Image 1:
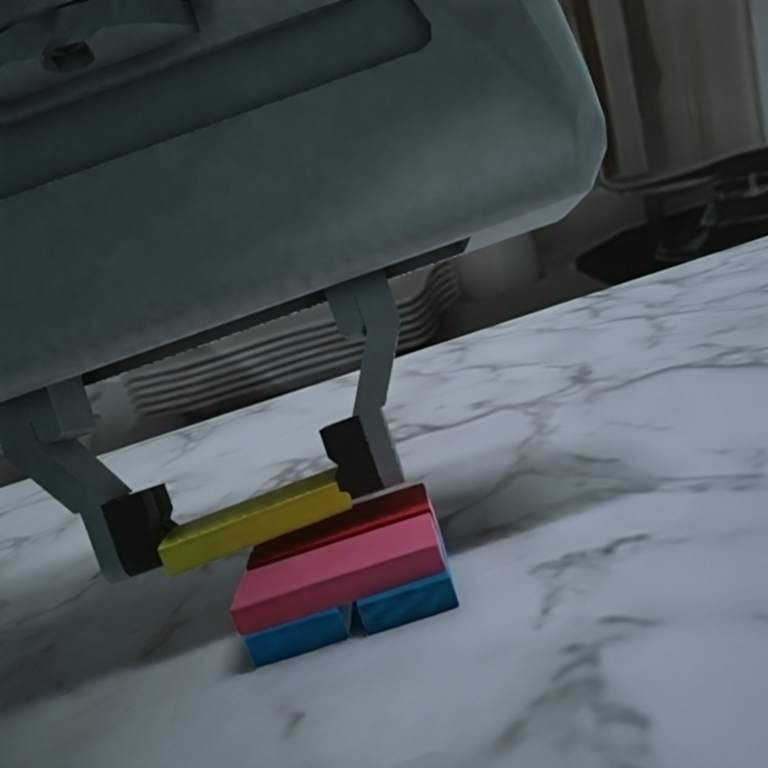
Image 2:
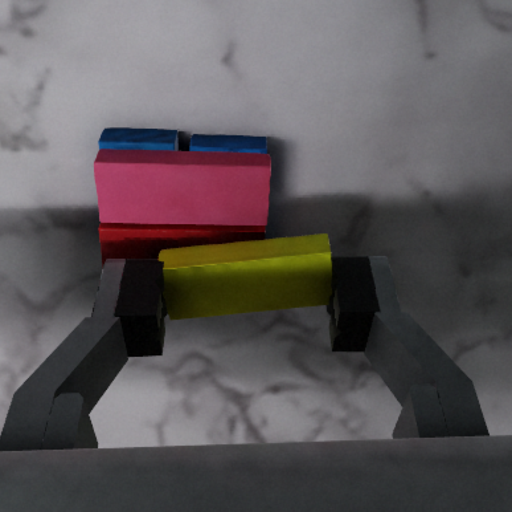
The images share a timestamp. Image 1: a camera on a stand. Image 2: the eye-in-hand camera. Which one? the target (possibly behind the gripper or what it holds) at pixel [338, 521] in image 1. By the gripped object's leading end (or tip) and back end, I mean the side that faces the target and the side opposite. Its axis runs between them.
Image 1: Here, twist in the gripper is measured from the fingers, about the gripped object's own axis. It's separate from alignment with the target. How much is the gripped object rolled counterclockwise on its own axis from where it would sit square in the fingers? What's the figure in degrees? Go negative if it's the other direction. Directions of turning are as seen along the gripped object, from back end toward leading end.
+7
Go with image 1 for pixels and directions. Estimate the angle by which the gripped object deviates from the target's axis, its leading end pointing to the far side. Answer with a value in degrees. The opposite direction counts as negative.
-4
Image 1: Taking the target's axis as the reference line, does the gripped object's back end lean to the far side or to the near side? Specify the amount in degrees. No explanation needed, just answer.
Far side, 4°
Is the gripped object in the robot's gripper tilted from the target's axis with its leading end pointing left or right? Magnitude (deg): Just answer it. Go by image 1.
0°
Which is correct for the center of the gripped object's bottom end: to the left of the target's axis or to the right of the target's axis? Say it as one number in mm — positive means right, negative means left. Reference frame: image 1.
-17
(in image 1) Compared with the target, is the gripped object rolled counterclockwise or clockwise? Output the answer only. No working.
Counterclockwise
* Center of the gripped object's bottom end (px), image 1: [263, 532]
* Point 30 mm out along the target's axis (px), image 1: [295, 400]
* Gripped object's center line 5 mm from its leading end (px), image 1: [256, 512]
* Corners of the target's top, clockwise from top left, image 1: [256, 535], [424, 480], [431, 505], [243, 566]
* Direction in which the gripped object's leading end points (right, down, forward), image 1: [0.33, 0.94, 0.09]
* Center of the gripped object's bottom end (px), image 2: [247, 266]
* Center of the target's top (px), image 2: [183, 258]
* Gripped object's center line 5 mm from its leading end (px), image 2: [247, 282]
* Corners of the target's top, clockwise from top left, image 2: [96, 228], [266, 231], [263, 286], [103, 284]
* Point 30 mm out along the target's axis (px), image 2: [167, 358]
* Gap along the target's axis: 3 mm
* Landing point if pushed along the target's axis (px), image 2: [247, 257]
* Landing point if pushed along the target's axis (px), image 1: [268, 545]
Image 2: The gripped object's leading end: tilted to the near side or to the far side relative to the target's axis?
Near side
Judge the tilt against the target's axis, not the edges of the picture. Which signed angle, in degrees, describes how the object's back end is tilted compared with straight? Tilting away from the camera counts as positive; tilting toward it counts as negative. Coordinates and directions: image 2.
+4°
